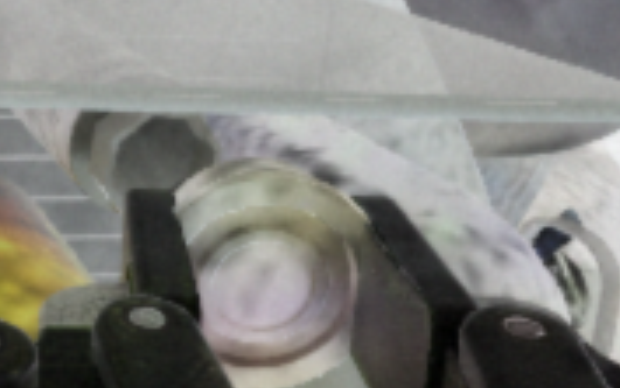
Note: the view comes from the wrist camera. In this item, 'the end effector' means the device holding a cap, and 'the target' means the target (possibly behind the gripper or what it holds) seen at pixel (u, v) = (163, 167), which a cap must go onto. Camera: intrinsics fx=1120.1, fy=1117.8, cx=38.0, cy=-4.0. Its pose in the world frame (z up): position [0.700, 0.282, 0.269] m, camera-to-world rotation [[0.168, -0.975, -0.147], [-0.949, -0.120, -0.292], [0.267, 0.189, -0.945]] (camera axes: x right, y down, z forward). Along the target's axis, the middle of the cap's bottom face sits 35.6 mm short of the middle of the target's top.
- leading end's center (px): (247, 240)
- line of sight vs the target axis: 29°
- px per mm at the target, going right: 5.1
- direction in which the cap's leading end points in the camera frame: [0.00, -0.32, 0.95]
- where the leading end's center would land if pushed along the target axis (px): (160, 163)
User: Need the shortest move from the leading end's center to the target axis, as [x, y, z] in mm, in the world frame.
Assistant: [-0.8, -0.8, 0.0]
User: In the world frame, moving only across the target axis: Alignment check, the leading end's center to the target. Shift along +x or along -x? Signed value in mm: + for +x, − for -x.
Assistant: -0.8
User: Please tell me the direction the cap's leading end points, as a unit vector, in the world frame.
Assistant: [0.18, -0.24, -0.95]
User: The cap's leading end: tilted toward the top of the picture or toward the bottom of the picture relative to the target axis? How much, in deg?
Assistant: up, 8°
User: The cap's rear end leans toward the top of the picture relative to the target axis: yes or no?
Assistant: no
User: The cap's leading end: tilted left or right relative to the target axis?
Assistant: right
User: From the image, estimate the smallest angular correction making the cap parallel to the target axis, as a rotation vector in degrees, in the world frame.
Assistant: [14, 10, 0]
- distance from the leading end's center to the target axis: 1.1 mm
